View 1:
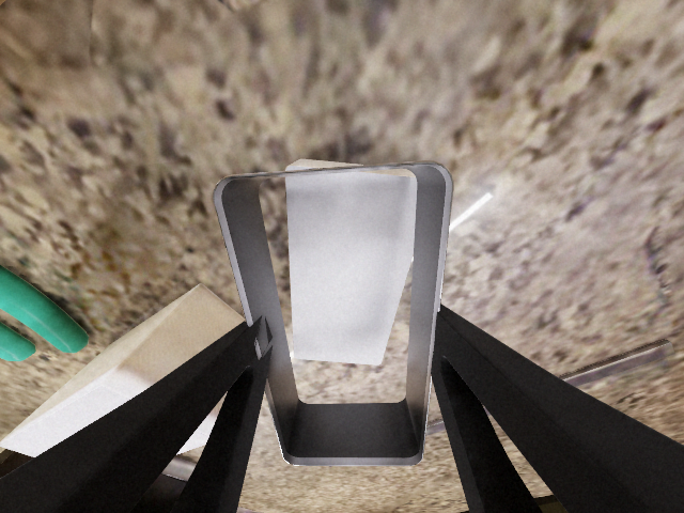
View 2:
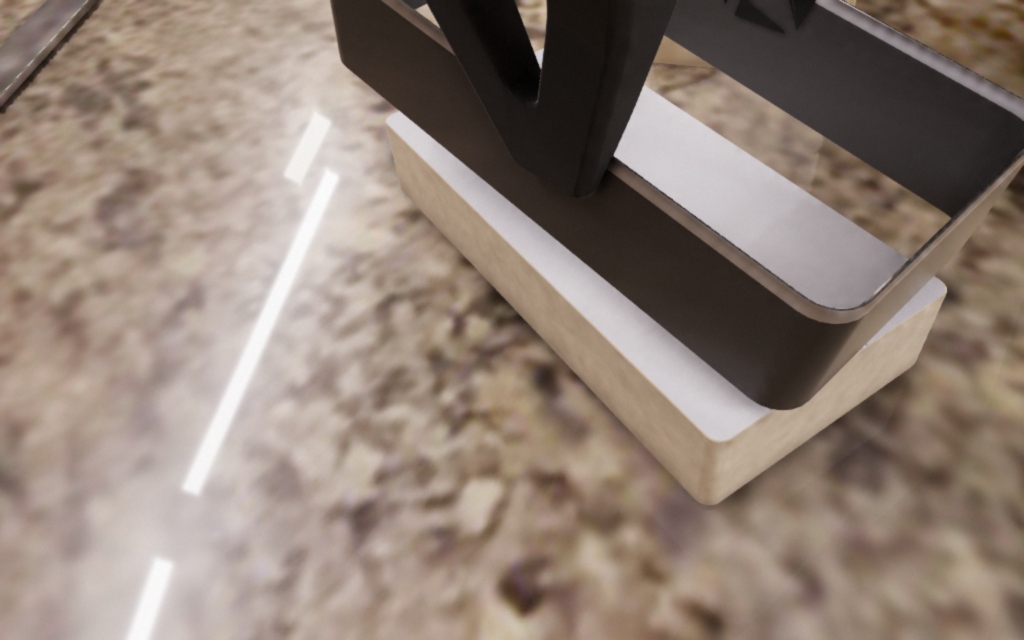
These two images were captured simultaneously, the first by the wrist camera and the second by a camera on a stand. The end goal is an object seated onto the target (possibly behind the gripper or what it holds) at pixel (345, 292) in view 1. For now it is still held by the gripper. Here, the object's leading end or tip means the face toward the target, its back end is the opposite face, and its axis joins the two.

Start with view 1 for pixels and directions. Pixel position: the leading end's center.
(345, 312)
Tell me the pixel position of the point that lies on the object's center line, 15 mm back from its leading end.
(344, 340)
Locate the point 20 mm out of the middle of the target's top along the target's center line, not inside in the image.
(345, 328)
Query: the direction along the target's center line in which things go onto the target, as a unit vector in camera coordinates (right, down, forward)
[0.03, -0.50, 0.86]
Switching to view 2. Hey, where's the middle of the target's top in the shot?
(626, 191)
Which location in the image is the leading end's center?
(629, 135)
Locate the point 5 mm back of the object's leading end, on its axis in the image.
(633, 113)
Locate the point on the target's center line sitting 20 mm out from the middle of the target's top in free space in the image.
(628, 97)
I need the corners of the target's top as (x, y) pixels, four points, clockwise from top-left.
(378, 117), (572, 34), (958, 289), (716, 452)
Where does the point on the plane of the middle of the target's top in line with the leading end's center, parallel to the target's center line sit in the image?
(627, 191)
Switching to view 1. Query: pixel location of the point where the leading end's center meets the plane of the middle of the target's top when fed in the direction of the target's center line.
(345, 292)
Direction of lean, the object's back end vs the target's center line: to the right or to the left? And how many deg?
0°
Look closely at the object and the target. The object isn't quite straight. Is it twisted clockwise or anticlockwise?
anticlockwise
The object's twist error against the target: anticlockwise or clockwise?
The twist error is anticlockwise.
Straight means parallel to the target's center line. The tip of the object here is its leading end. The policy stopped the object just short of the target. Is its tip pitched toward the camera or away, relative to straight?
Its tip is pitched away from the camera.
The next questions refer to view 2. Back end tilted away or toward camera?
toward
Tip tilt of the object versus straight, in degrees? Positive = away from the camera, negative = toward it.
+7°
